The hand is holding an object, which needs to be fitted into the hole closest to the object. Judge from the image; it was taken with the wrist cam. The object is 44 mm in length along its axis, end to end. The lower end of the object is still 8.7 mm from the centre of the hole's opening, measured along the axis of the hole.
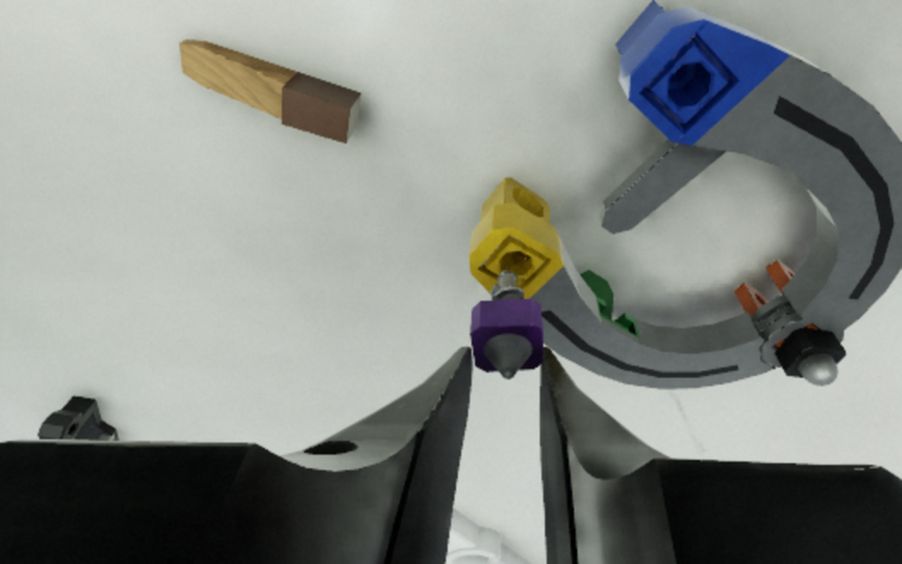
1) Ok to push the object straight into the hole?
Not yet. Shift the object 3 mm to the right and 3 mm away from the viewer. Then push it straight in.

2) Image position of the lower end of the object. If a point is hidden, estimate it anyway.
(507, 274)

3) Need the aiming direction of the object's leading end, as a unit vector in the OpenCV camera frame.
[-0.06, -0.65, 0.76]

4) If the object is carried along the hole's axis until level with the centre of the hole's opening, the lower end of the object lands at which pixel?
(507, 258)
